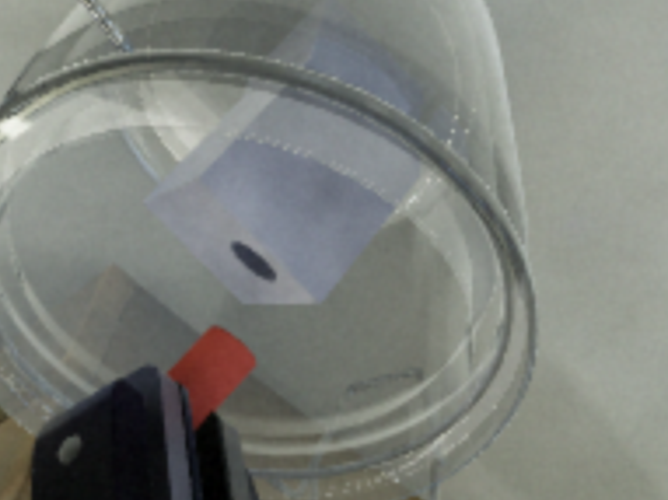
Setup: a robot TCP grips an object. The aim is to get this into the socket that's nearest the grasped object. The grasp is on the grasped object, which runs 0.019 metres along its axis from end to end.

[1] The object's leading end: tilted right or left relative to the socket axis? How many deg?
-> 0 deg

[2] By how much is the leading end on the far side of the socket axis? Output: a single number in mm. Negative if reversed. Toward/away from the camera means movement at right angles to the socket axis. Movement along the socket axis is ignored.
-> -10.2
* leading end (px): (235, 343)
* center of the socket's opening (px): (253, 261)
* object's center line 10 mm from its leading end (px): (193, 391)
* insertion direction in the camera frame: [0.63, -0.65, 0.43]
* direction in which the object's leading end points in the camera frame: [0.64, -0.65, 0.42]
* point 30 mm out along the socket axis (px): (139, 391)
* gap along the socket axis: 15.5 mm
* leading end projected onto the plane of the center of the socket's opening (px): (295, 272)
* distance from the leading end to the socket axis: 12.1 mm
